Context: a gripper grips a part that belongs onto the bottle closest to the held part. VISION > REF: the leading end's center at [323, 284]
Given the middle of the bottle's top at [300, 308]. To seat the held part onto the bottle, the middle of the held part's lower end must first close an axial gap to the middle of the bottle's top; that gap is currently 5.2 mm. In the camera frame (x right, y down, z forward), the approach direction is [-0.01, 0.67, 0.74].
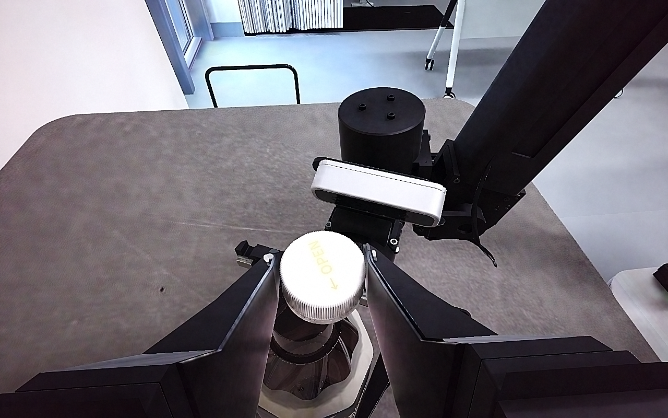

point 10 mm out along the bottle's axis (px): [298, 295]
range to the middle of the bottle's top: 12.9 cm
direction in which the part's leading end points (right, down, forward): [-0.02, 0.63, 0.78]
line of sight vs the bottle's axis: 25.9°
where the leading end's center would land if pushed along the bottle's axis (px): [323, 291]
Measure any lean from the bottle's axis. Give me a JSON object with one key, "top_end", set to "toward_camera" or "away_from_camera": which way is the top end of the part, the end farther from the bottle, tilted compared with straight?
{"top_end": "toward_camera"}
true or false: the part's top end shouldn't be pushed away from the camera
false
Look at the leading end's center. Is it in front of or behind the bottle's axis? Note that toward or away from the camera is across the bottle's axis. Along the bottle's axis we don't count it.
behind
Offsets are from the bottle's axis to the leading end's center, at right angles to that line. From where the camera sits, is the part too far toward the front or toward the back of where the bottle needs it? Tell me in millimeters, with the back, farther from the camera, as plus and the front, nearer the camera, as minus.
+6 mm
